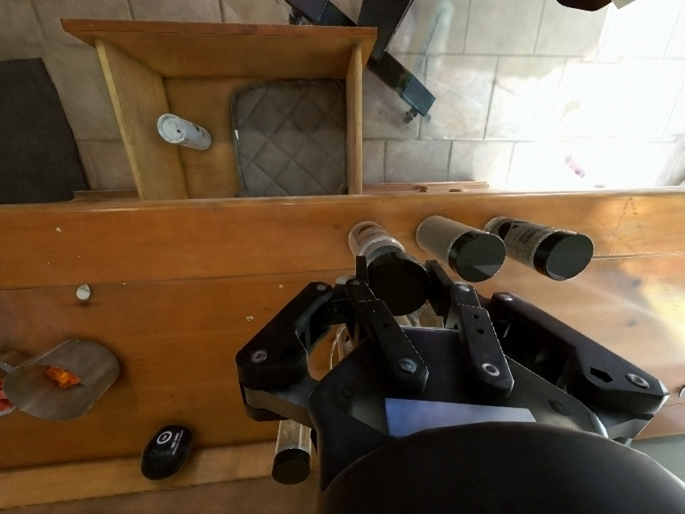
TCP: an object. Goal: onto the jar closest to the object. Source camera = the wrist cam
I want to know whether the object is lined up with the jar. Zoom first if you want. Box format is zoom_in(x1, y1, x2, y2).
zoom_in(320, 200, 450, 330)
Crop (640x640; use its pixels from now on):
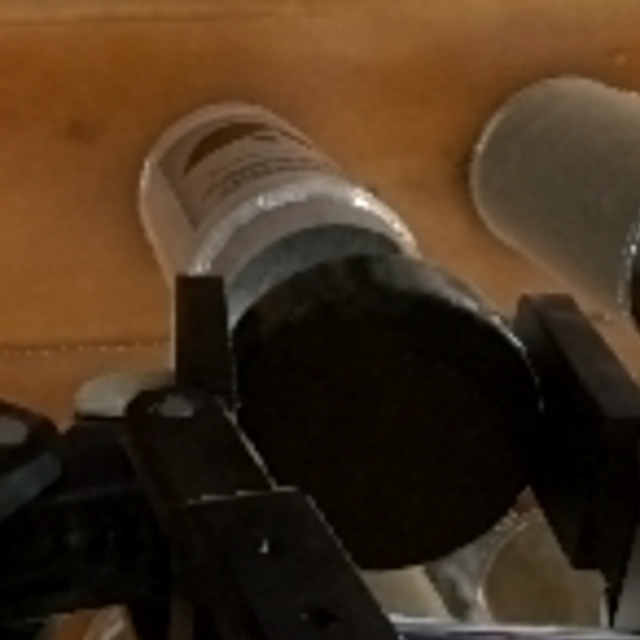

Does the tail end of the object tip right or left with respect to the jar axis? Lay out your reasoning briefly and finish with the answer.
Leading end at [364, 394]
10 mm back along its center line: [375, 431]
If it were straight, that would be at [387, 426]
The difference has a component of 10.4 px left
At about 7.2 px/mm, that's 10.4 / 7.2 = 1.4 mm
Its tail end leans asin(1.4 / 10) = 8° that way, so its leading end points right
=> Left

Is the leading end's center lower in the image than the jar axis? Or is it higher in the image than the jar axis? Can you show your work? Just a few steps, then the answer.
Leading end at [364, 394], jar at [326, 331]
Gap along the axis ≈ 27.5 mm
Pushed straight on, it lands at [314, 323]
Its miss has a component of 8.8 px toward the top of the picture
Scale that way ≈ 5.58 px/mm
Offset = 8.8 / 5.58 = 1.6 mm
=> Higher

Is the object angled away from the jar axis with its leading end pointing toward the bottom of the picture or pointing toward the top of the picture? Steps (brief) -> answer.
Leading end at [364, 394]
10 mm back along its center line: [375, 431]
If it were straight, that would be at [387, 426]
The difference has a component of 4.6 px toward the bottom of the picture
At about 6.64 px/mm, that's 4.6 / 6.64 = 0.7 mm
Its tail end leans asin(0.7 / 10) = 4° that way, so its leading end points toward the top of the picture
=> Up
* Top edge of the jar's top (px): [334, 215]
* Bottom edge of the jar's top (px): [318, 439]
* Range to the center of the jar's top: 19.5 cm
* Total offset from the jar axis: 2.6 mm
